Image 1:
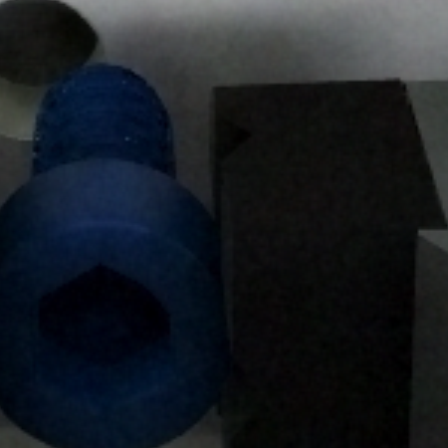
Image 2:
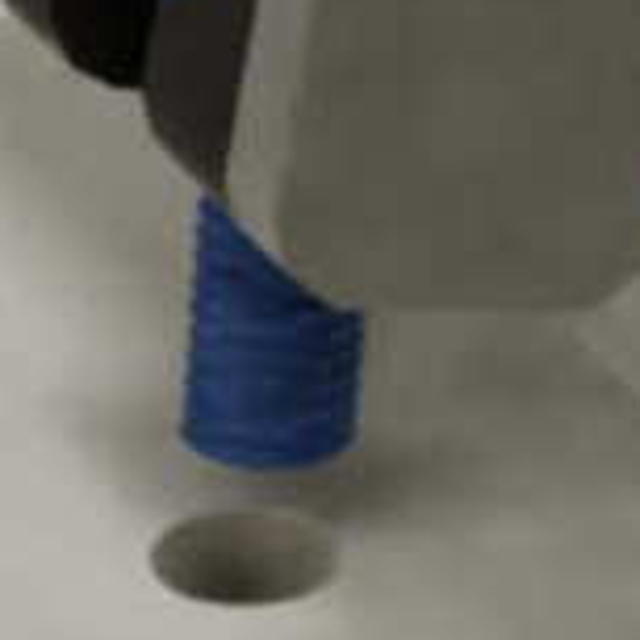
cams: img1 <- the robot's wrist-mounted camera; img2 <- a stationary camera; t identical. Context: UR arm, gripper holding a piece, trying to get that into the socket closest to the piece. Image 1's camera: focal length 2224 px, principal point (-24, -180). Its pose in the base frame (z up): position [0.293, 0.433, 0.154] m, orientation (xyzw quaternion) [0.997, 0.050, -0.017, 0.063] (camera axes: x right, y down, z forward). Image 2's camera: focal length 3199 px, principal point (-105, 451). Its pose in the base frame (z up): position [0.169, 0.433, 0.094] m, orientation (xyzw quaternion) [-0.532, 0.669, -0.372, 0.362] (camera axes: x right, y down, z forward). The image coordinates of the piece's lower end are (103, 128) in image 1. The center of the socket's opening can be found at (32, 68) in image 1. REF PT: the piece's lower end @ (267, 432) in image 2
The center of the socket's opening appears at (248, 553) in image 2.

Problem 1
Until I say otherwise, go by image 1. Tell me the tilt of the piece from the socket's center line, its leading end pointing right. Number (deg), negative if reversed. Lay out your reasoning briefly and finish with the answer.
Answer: Leading end at (103, 128)
20 mm back along its center line: (103, 272)
If it were straight, that would be at (110, 231)
The difference has a component of 6.6 px left
At about 19.56 px/mm, that's 6.6 / 19.56 = 0.3 mm
Its rear end leans asin(0.3 / 20) = 1° that way, so its leading end points right
Answer: 1

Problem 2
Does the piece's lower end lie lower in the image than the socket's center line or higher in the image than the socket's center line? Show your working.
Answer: Leading end at (103, 128), socket at (32, 68)
Gap along the axis ≈ 3.6 mm
Pushed straight in, it lands at (102, 113)
Its miss has a component of 43.8 px down in the image
Scale that way ≈ 15.86 px/mm
Offset = 43.8 / 15.86 = 2.8 mm
Answer: lower

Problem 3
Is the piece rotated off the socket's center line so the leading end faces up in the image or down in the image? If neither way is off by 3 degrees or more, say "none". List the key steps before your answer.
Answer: Leading end at (103, 128)
20 mm back along its center line: (103, 272)
If it were straight, that would be at (110, 231)
The difference has a component of 42.1 px down in the image
At about 18.9 px/mm, that's 42.1 / 18.9 = 2.2 mm
Its rear end leans asin(2.2 / 20) = 6° that way, so its leading end points up in the image
Answer: up
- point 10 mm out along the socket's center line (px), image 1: (29, 109)
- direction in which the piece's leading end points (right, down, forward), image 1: [0.06, -0.23, 0.97]
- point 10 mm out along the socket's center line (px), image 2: (240, 359)
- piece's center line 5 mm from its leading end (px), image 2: (275, 335)
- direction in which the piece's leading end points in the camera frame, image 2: [-0.02, 0.89, 0.45]
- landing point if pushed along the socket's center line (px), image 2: (269, 500)

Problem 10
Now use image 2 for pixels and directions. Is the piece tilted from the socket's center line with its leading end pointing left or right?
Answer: left
